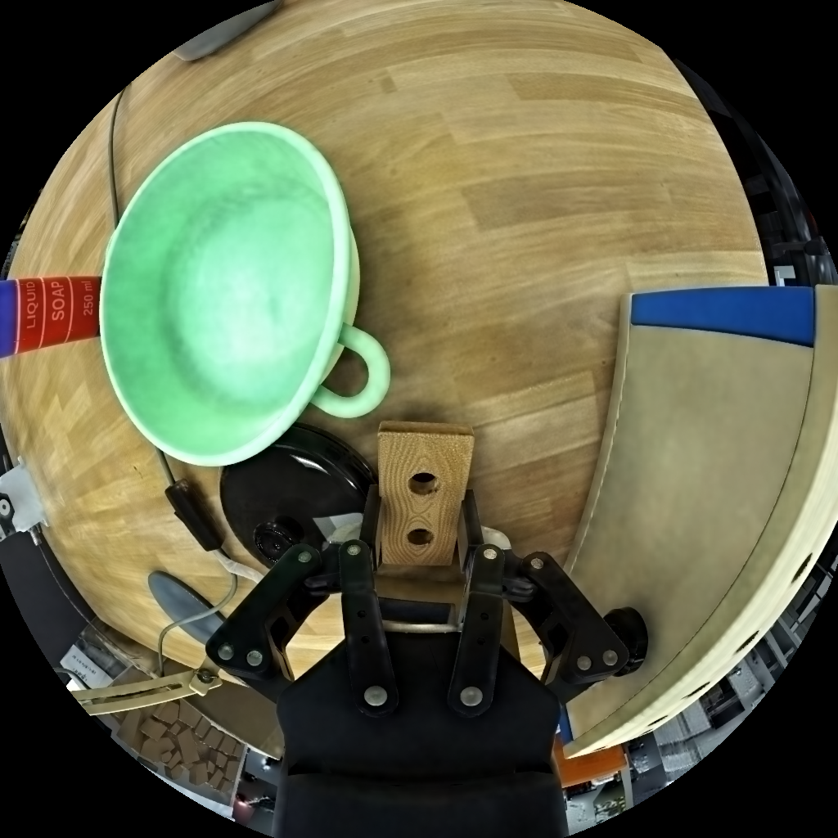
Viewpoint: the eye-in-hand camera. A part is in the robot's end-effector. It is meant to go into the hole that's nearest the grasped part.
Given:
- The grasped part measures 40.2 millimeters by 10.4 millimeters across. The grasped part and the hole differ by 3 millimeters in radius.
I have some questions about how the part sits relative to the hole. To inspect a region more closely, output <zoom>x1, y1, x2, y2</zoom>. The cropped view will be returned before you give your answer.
<zoom>230, 430, 600, 800</zoom>
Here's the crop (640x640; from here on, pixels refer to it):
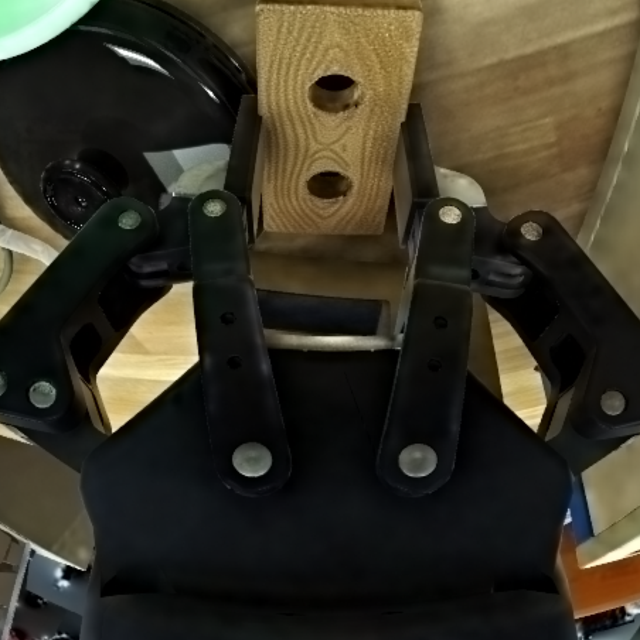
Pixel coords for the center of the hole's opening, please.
[317, 314]
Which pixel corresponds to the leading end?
[323, 223]
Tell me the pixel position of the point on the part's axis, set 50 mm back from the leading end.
[331, 117]
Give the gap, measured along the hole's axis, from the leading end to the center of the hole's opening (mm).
30 mm
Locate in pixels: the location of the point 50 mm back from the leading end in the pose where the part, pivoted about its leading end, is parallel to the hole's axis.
[331, 100]
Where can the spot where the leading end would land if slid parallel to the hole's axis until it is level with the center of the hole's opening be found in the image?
[319, 279]
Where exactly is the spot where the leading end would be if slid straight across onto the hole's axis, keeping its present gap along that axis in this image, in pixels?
[320, 259]
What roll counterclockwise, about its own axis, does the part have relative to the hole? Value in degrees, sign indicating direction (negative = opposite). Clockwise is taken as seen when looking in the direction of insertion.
5
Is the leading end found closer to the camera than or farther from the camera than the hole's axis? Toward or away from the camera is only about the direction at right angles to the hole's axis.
farther
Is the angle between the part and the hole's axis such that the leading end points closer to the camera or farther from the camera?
farther
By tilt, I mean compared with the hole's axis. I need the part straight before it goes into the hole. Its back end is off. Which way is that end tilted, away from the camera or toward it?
Toward the camera.
